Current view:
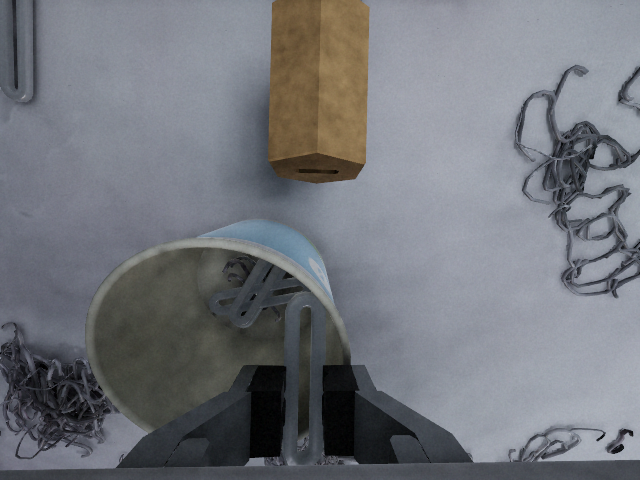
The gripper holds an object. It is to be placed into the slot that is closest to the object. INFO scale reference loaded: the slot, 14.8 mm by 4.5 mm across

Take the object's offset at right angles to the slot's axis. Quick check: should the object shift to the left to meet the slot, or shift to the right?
It should shift to the right.
